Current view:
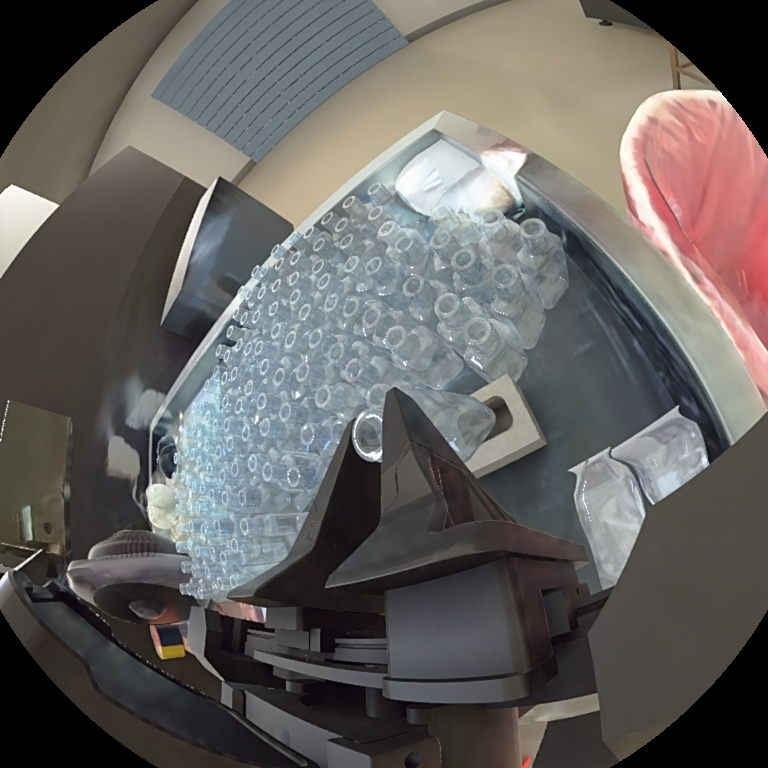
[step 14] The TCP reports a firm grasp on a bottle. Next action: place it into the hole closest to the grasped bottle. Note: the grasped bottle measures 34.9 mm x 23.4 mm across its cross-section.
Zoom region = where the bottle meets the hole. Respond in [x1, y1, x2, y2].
[380, 320, 580, 520]
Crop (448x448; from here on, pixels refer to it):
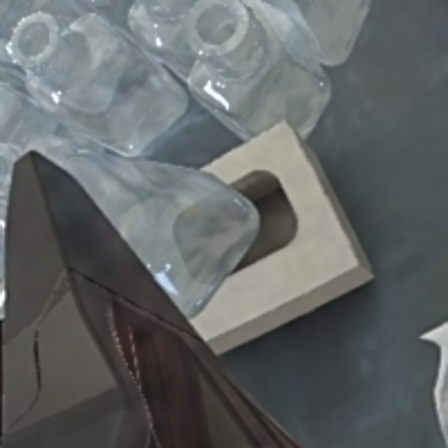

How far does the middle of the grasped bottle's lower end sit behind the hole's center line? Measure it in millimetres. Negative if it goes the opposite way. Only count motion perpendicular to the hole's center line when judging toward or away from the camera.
-3

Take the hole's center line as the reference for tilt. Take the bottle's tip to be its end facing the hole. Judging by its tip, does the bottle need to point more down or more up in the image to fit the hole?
down

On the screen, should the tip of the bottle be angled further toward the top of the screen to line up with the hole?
No

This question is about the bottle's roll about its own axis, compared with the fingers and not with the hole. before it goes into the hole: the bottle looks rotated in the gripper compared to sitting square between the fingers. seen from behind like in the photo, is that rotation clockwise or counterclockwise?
counterclockwise

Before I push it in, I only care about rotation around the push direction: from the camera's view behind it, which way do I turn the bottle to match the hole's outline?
Clockwise
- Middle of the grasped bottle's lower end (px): (197, 246)
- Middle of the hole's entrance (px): (234, 227)
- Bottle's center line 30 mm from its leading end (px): (141, 250)
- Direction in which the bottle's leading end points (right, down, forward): [0.63, 0.10, 0.77]
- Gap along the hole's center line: 30 mm
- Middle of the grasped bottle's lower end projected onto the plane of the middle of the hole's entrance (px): (233, 258)
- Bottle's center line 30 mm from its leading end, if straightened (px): (148, 230)
